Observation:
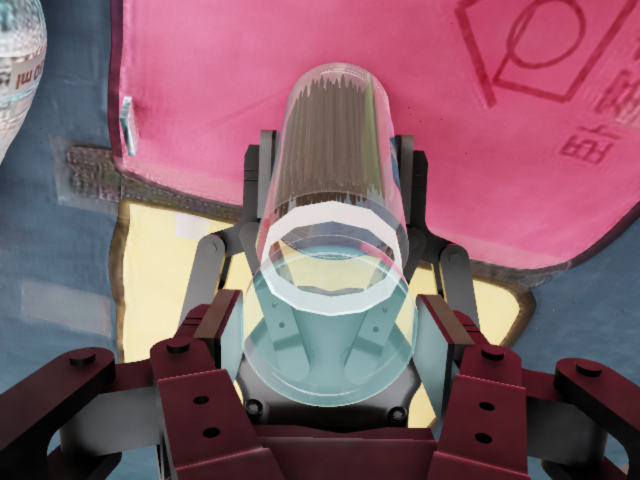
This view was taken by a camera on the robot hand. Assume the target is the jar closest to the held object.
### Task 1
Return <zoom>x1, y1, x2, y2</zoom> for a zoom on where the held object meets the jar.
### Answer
<zoom>150, 170, 420, 440</zoom>
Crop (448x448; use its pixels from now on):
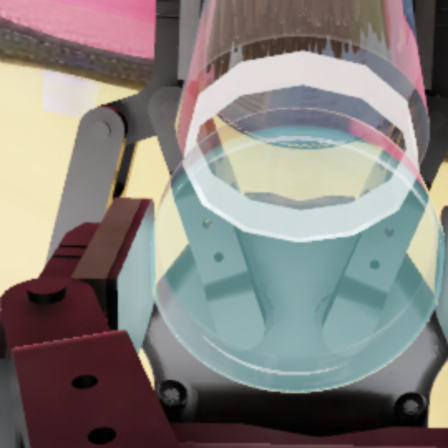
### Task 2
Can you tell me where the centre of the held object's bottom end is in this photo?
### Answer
(295, 238)
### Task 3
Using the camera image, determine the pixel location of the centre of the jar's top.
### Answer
(300, 169)
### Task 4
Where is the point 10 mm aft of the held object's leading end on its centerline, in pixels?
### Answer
(296, 264)
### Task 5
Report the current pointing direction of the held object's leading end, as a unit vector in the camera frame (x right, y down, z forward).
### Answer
[-0.01, -0.32, 0.95]
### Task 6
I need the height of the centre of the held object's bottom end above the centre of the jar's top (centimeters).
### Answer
1.5 cm
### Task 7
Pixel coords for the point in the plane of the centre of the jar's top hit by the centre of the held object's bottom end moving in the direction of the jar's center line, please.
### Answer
(298, 183)
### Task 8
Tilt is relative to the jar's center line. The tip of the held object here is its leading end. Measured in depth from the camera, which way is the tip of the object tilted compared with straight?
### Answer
Away from the camera
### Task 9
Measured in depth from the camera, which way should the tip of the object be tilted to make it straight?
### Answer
Toward the camera
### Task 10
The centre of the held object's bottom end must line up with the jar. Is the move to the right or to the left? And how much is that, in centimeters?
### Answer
0.0 cm
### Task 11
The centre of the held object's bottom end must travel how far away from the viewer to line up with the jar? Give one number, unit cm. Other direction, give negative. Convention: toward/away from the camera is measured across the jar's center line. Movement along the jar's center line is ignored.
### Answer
-0.4
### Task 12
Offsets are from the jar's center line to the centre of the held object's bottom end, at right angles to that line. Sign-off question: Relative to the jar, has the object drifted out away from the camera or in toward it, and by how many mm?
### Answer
Out away from the camera, 4 mm
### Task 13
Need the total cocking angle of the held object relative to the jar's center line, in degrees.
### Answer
24.2°
